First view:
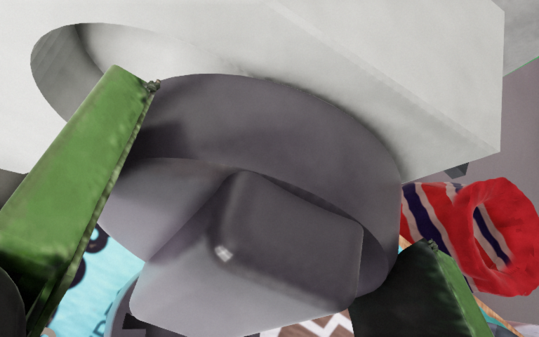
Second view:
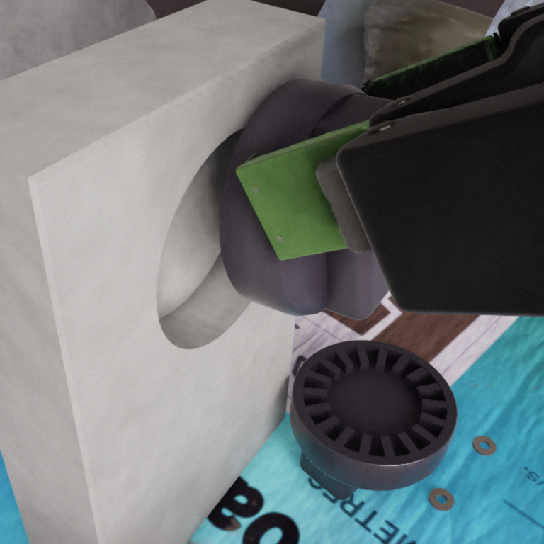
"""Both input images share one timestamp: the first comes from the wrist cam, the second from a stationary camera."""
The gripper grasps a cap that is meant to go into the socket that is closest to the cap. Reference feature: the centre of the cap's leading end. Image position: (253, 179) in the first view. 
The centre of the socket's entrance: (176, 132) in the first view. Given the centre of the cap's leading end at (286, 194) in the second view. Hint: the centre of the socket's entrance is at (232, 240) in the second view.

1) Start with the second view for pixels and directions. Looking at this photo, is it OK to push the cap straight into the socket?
Not yet. Tilt the cap's tail end 5° toward the bottom of the picture and 6° away from the viewer, pivoting on its leading end. Shift the cap 16.9 mm toward the bottom of the picture and 9.8 mm toward the viewer. Then slide it straight in.
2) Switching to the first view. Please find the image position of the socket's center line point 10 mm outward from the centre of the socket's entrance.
(159, 171)
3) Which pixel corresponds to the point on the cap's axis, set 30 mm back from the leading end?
(213, 317)
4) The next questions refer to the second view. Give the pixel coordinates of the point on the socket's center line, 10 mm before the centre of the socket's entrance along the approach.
(264, 253)
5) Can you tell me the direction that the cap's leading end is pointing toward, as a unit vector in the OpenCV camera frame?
[-0.83, -0.27, 0.48]
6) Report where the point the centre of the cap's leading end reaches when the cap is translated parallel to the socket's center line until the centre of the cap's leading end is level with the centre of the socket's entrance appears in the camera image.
(269, 187)
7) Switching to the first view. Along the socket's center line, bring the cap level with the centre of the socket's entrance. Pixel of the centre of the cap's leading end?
(260, 158)
